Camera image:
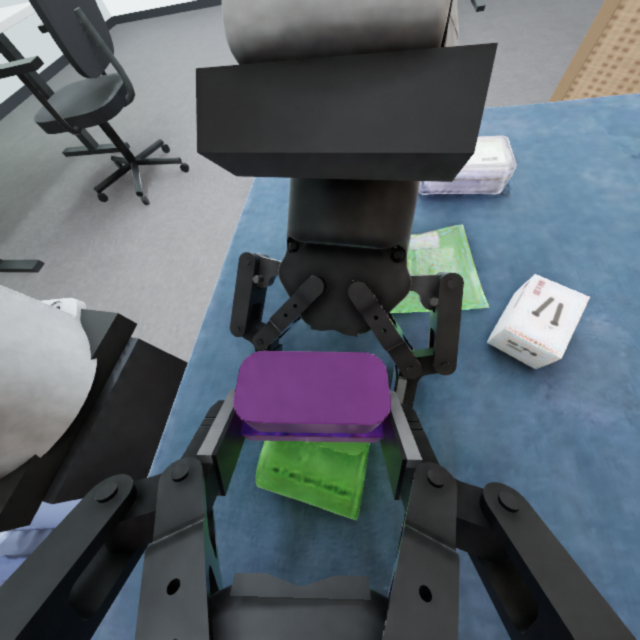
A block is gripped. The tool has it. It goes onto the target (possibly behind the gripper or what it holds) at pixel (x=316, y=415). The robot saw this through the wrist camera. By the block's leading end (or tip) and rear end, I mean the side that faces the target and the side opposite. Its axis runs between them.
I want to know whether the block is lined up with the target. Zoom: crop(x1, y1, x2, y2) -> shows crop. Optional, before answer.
crop(250, 330, 440, 520)
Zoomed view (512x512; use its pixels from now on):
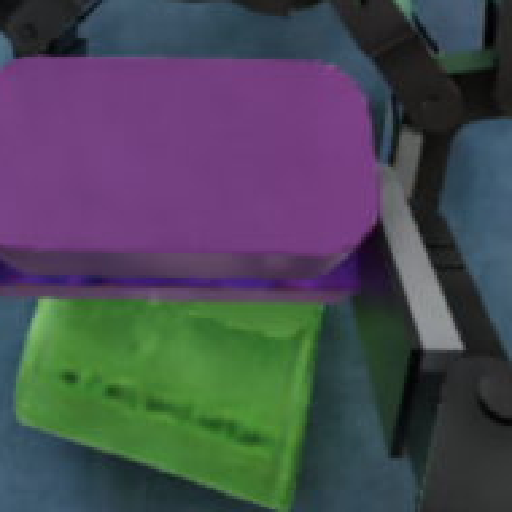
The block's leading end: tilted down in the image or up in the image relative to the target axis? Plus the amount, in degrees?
down, 5 deg
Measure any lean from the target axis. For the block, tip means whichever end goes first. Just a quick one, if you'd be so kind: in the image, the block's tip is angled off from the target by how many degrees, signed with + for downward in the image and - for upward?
+5°
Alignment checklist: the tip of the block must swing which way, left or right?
right
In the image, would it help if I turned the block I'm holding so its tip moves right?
Yes
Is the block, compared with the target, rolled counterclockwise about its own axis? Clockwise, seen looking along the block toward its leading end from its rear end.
yes
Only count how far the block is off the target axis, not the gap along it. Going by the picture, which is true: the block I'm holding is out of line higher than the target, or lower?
higher
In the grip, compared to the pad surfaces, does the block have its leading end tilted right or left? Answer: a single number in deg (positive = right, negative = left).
0
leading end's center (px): (172, 213)
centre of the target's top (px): (179, 230)
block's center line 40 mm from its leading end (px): (167, 151)
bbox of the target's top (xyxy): [37, 142, 332, 336]
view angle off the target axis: 10 deg
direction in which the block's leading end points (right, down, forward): [0.00, 0.53, 0.85]
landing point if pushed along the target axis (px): (177, 217)
